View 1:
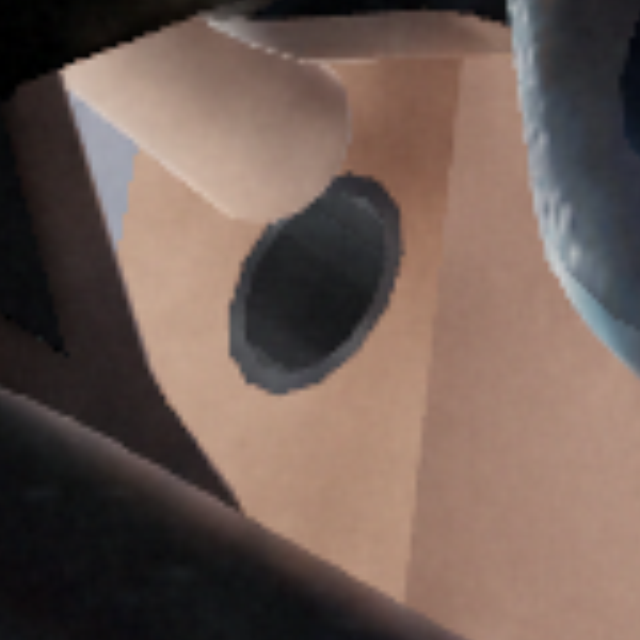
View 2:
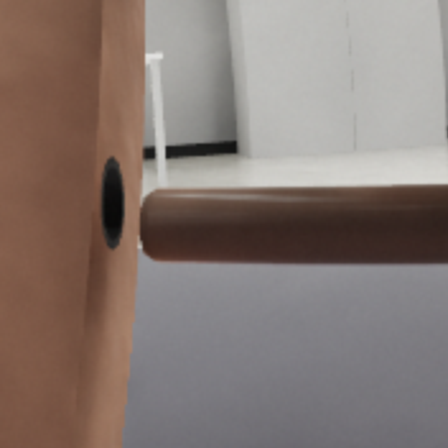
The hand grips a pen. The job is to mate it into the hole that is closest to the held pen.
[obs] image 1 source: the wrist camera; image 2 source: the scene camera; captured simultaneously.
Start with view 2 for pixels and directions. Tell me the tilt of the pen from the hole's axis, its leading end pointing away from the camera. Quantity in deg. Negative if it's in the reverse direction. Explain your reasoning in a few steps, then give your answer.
Leading end at (147, 224)
30 mm back along its center line: (379, 225)
If it were straight, that would be at (378, 221)
The difference has a component of 1.6 px nearer to the camera
At about 1.16 px/mm, that's 1.6 / 1.16 = 1.4 mm
Its back end leans asin(1.4 / 30) = 3° that way, so its leading end points further from the camera
=> 3

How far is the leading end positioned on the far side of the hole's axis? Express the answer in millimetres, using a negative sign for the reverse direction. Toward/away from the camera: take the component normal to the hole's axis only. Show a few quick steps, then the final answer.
View 2: leading end at (147, 224), hole at (113, 203)
View 1: leading end at (294, 154), hole at (313, 281)
Let g be the gap along the axis, d the offset away from view 2's camera, and s the offset downward in view 2
s ≈ 2.9 mm
In view 2 it looks 4.4 mm out along the axis: 0.96 g + 0.26 d = 4.4
In view 1 it looks -5.0 mm across the axis (down is positive): 0.77 d - 0.63 s = -5.0
Solving: g = 5.7 mm, d = -4.1 mm
=> -4.1
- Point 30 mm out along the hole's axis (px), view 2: (331, 198)
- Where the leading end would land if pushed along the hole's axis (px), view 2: (105, 224)
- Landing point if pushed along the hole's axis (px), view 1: (365, 205)
